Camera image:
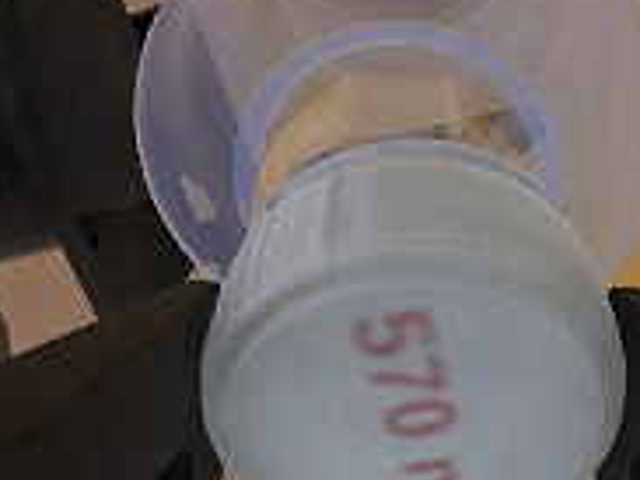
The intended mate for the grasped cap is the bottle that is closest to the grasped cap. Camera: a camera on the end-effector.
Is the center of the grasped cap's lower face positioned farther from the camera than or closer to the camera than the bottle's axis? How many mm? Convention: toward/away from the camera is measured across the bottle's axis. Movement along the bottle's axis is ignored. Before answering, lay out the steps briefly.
Leading end at (411, 291), bottle at (390, 254)
Gap along the axis ≈ 1.9 mm
Pushed straight on, it lands at (411, 280)
Its miss has a component of 25.8 px farther from the camera
Scale that way ≈ 9.29 px/mm
Offset = 25.8 / 9.29 = 2.8 mm
=> 2.8 mm farther
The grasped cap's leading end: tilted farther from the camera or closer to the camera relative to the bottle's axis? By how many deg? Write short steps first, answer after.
If it were straight, the grasped cap would be seen about 30° from end-on
It's seen about 35° from end-on
Its back end leans 35 - 30 = 5° farther from the camera, so its leading end points closer to the camera
=> 5 deg closer
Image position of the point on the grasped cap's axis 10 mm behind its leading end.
(412, 360)
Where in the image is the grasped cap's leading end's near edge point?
(419, 134)
